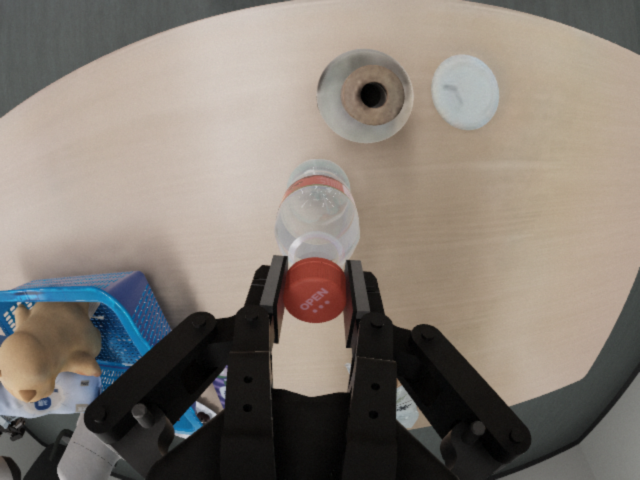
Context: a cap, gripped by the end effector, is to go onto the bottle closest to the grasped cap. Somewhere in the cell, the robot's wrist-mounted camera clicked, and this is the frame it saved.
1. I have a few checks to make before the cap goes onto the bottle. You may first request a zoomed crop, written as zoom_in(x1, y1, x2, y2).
zoom_in(270, 220, 390, 340)
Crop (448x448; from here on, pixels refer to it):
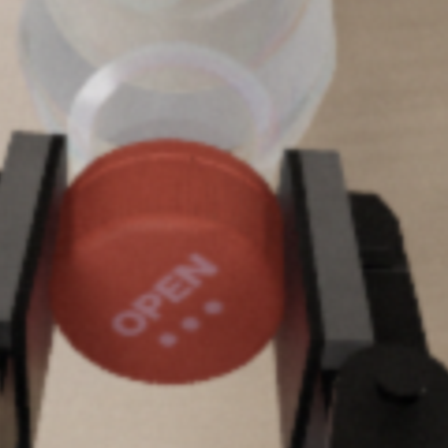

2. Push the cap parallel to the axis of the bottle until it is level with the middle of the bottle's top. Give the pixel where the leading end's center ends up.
(173, 132)

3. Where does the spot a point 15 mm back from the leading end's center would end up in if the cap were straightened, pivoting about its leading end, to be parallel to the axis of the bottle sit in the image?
(168, 301)

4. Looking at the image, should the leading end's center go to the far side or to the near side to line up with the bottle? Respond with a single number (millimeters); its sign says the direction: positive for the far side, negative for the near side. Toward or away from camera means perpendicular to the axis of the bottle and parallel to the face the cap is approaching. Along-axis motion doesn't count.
1.9

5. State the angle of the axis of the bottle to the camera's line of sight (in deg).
30°

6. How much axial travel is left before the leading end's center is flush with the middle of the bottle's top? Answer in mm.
25.4 mm

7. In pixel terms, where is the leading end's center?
(170, 229)

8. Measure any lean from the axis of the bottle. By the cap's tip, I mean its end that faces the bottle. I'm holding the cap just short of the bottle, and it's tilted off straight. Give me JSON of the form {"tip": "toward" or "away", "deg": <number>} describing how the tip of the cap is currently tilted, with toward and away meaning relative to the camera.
{"tip": "toward", "deg": 6}

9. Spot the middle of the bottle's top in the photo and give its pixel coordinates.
(173, 143)

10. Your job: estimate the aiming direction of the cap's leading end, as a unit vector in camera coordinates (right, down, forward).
[0.02, -0.53, 0.85]
